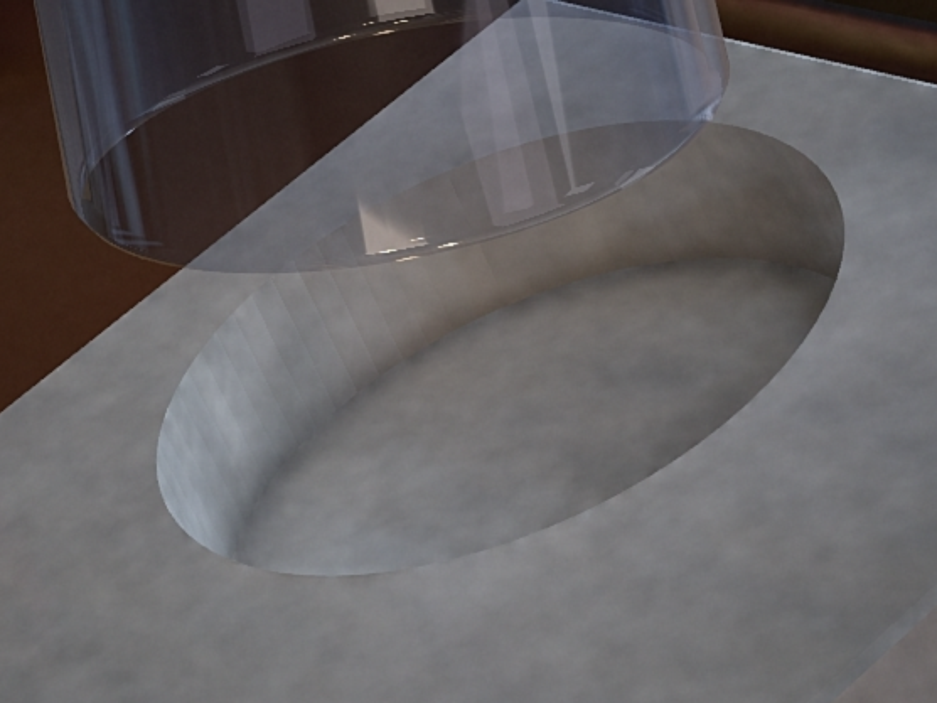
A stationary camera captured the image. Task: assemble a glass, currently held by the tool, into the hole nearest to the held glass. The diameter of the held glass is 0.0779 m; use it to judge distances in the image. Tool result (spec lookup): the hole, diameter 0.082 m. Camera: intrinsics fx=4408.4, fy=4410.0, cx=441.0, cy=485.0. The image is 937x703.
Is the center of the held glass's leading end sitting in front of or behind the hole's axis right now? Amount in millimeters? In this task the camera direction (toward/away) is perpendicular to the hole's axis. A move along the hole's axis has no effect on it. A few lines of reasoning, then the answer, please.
Leading end at (400, 138), hole at (494, 336)
Gap along the axis ≈ 11.2 mm
Pushed straight in, it lands at (435, 215)
Its miss has a component of 134.3 px away from the viewer
Scale that way ≈ 4.22 px/mm
Offset = 134.3 / 4.22 = 31.8 mm
So: Behind, 31.8 mm

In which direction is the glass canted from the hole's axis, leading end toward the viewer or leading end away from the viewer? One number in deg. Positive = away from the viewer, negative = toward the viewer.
-6

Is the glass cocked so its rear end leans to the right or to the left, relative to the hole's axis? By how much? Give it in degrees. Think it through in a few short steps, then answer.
Leading end at (400, 138)
10 mm back along its center line: (384, 57)
If it were straight, that would be at (367, 67)
The difference has a component of 19.1 px to the right
At about 8.7 px/mm, that's 19.1 / 8.7 = 2.2 mm
Its rear end leans asin(2.2 / 10) = 13° that way, so its leading end points to the left
So: Right, 13°

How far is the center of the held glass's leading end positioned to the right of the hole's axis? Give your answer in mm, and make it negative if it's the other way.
-0.3
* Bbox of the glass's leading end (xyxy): [73, 14, 727, 276]
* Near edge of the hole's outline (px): (577, 515)
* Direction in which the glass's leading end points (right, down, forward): [0.18, 0.89, 0.42]
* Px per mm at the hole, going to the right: 9.0
